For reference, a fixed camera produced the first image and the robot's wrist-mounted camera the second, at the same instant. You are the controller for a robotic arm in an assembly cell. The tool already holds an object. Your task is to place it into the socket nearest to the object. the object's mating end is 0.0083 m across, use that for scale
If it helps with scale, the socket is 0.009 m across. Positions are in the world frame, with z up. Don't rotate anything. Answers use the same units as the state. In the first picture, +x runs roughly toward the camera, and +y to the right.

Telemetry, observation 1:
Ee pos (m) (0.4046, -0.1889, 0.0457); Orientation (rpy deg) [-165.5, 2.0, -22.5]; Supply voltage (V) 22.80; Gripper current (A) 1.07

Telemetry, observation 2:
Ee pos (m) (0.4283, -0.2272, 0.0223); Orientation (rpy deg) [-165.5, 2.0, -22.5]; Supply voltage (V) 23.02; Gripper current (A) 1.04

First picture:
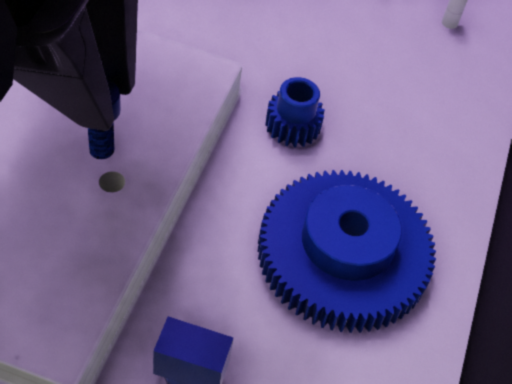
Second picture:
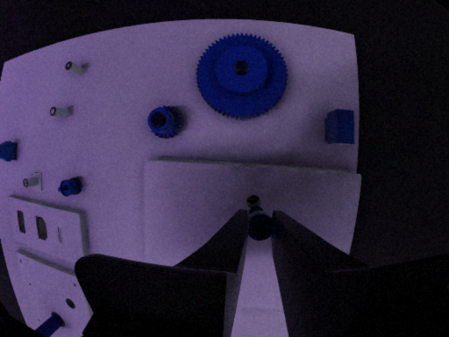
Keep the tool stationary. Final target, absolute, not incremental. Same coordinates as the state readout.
(0.4283, -0.2272, 0.0223)

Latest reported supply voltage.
23.02 V

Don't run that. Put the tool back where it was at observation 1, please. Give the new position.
(0.4046, -0.1889, 0.0457)
